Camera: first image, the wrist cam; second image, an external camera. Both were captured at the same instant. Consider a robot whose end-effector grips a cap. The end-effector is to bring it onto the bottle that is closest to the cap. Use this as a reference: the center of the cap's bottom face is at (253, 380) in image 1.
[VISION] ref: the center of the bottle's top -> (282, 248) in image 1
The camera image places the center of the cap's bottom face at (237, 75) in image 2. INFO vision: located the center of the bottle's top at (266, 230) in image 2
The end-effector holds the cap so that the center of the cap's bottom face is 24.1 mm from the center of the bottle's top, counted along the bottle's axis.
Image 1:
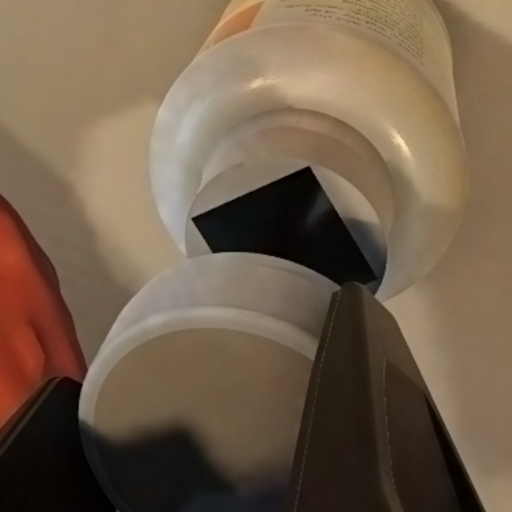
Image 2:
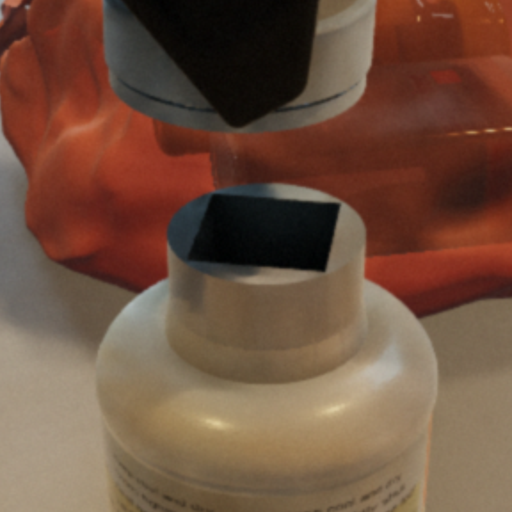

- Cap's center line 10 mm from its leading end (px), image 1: (239, 430)
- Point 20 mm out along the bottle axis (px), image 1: (263, 323)
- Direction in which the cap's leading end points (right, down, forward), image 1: [0.30, -0.33, 0.89]
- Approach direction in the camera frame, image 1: [0.29, -0.35, 0.89]
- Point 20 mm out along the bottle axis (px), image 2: (266, 113)
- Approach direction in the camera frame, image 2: [0.01, 0.85, 0.53]
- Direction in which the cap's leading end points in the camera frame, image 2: [-0.02, 0.85, 0.53]
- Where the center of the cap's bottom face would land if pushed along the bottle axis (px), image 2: (239, 216)
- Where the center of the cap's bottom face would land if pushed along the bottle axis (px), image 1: (277, 282)
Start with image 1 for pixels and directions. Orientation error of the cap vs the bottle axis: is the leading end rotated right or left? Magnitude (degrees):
Right, 1°
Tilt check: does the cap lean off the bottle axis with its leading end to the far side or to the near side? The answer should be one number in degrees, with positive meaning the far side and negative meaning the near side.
1
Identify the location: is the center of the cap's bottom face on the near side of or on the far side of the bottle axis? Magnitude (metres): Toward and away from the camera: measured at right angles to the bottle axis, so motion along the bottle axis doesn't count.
Far side, 0.006 m
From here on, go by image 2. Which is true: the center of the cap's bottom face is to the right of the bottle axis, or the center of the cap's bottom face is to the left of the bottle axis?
Left
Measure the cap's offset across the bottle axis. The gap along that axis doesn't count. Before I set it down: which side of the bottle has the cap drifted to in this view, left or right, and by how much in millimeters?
Left, 4 millimeters
